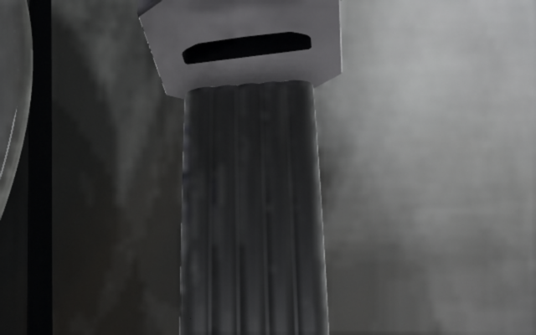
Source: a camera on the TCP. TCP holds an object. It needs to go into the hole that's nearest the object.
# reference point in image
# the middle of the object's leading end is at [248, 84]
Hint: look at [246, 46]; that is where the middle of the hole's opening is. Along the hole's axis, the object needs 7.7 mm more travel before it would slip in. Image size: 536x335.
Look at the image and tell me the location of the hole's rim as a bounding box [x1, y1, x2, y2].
[182, 31, 311, 63]
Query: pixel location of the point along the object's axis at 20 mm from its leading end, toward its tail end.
[252, 251]
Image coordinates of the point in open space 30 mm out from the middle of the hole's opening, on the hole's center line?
[257, 270]
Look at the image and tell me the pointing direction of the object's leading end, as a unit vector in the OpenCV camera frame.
[-0.03, -0.86, 0.50]
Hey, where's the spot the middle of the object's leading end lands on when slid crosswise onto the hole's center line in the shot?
[248, 94]
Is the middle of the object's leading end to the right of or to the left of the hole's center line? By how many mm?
Right, 0.1 mm
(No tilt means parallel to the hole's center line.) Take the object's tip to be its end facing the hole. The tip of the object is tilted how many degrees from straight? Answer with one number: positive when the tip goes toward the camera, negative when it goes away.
+6°
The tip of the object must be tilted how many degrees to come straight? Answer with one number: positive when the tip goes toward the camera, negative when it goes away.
-6°
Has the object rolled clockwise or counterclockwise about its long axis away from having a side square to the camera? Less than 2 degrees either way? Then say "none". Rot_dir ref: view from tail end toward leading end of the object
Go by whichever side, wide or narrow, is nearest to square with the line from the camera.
Counterclockwise
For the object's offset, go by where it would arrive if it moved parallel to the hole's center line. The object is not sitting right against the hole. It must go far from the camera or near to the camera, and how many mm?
Far from the camera, by 1.5 mm.
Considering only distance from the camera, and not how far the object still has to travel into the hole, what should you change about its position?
Move it farther from the camera
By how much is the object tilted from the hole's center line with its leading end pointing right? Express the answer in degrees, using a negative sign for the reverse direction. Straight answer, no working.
1
